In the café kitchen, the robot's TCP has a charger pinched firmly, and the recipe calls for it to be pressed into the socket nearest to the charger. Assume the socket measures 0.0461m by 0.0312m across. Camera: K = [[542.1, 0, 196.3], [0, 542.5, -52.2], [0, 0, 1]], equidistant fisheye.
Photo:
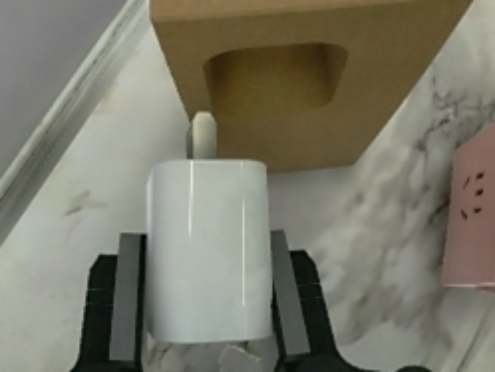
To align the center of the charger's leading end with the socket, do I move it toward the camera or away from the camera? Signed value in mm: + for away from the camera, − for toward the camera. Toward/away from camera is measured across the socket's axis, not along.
-22.0
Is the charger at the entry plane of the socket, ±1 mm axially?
yes
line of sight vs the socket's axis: 70°
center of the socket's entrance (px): (274, 86)
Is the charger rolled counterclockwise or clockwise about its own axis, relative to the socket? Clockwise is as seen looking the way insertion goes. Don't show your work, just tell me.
clockwise
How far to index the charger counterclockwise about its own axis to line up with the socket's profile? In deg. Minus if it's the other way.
13
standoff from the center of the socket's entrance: 0.3 mm
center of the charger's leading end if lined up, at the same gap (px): (274, 87)
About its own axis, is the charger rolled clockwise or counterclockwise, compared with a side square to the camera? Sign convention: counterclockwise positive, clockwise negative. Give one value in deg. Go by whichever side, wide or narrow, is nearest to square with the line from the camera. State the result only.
-8
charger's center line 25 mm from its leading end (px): (202, 210)
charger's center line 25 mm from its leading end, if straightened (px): (203, 210)
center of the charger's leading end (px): (200, 119)
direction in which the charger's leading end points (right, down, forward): [-0.02, -0.82, 0.58]
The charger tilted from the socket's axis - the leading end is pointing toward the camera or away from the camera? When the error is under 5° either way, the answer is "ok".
ok
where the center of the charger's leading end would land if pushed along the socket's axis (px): (200, 118)
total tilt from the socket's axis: 0°
